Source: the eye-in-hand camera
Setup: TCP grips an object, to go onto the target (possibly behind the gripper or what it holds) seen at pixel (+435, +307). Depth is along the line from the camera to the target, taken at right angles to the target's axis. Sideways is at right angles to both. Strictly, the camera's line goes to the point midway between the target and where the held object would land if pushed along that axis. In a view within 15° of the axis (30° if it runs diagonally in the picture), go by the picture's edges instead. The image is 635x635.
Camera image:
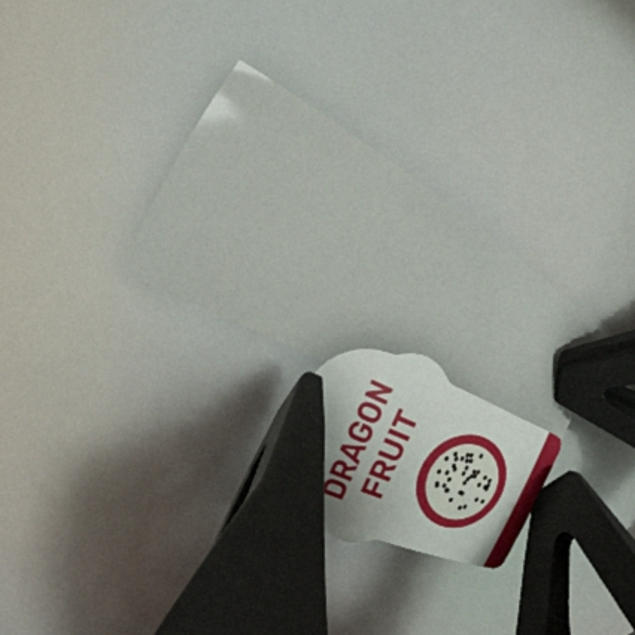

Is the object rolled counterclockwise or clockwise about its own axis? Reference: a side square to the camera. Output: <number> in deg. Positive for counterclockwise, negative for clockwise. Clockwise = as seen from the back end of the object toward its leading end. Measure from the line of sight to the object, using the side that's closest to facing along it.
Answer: 19

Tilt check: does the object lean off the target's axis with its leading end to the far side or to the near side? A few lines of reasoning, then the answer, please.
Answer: If it were straight, the object would be seen about 44° from end-on
It's seen about 28° from end-on
Its back end leans 44 - 28 = 16° to the near side, so its leading end points to the far side
Final answer: far side

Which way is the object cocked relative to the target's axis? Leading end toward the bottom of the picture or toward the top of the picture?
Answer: down

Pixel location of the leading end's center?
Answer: [426, 468]

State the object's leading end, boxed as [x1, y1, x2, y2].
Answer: [257, 326, 564, 570]

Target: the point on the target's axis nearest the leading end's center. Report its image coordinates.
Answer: [483, 329]

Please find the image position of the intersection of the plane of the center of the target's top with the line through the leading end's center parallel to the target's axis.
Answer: [386, 430]
